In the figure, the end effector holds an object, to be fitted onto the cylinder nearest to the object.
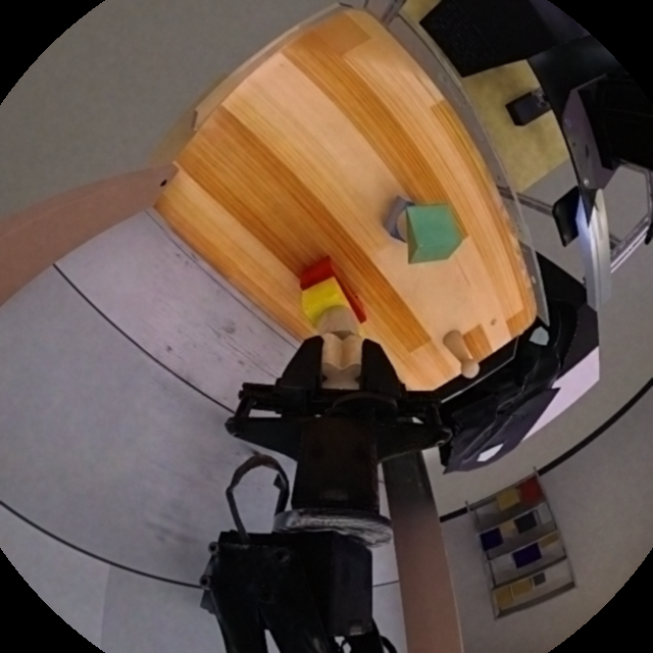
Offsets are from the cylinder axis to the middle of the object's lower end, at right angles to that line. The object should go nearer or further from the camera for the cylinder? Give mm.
Further, 1.6 mm.
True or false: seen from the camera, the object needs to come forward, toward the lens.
False
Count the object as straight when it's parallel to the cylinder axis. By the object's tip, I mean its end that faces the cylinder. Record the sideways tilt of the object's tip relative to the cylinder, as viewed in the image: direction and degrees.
Right, 6.9°
